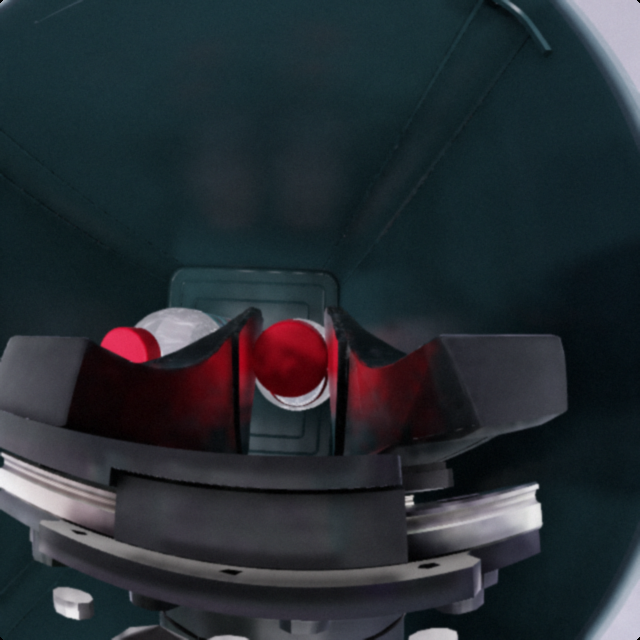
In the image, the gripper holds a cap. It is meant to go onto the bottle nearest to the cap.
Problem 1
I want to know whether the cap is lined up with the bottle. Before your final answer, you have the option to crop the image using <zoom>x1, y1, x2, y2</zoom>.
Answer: <zoom>210, 280, 380, 450</zoom>
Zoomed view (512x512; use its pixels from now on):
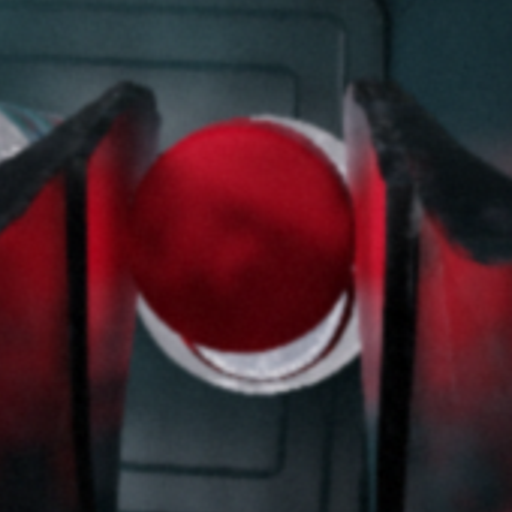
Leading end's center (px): [246, 226]
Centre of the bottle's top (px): [260, 301]
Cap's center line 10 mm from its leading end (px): [240, 239]
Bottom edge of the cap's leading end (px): [248, 332]
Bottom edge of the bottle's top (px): [261, 380]
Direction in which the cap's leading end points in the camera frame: [0.00, -0.06, 1.00]
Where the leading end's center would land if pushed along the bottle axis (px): [247, 224]
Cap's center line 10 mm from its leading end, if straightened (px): [245, 231]
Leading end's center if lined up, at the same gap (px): [260, 306]
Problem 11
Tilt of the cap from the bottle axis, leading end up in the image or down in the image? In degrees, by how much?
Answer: 6° up
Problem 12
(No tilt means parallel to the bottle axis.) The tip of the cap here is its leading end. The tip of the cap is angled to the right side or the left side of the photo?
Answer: It is angled to the right side.
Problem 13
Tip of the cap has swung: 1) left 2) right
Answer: 2
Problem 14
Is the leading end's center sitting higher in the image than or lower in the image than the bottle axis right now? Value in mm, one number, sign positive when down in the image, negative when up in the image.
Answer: -11.6
